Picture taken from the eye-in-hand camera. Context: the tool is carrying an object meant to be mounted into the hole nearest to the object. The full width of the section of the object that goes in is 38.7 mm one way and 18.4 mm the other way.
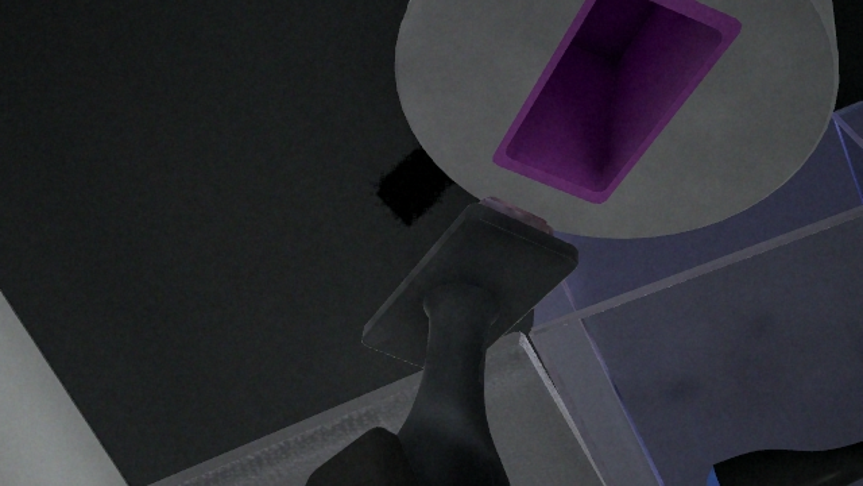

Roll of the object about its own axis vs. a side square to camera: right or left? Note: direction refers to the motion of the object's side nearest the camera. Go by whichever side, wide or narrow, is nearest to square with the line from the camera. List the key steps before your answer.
Across its leading end, its midline runs from x=432, y=250 to x=499, y=279
Square to the camera, that would run from x=428, y=260 to x=504, y=270
So it's rolled about 25° right
Final answer: right

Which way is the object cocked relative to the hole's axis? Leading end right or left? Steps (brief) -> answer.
Leading end at x=466, y=265
30 mm back along its center line: x=447, y=430
If it were straight, that would be at x=428, y=430
The difference has a component of 18.2 px right
At about 7.11 px/mm, that's 18.2 / 7.11 = 2.6 mm
Its rear end leans asin(2.6 / 30) = 5° that way, so its leading end points left
Final answer: left

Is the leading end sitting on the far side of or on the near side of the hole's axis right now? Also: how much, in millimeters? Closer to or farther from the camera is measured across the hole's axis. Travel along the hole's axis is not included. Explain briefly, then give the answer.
Leading end at x=466, y=265, hole at x=604, y=100
Gap along the axis ≈ 23.6 mm
Pushed straight in, it lands at x=490, y=162
Its miss has a component of 79.6 px to the far side
Scale that way ≈ 4.34 px/mm
Offset = 79.6 / 4.34 = 18.3 mm
Final answer: far side, 18.3 mm

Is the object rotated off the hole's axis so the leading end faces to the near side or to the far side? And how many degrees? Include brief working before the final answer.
If it were straight, the object would be seen about 53° from end-on
It's seen about 51° from end-on
Its rear end leans 53 - 51 = 2° to the near side, so its leading end points to the far side
Final answer: far side, 2°

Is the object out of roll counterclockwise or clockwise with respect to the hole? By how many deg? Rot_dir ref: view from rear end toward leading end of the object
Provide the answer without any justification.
clockwise, 8°

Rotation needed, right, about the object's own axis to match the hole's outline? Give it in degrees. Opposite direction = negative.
-8
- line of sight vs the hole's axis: 41°
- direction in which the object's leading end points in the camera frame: [0.12, -0.75, 0.65]
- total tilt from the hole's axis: 5°
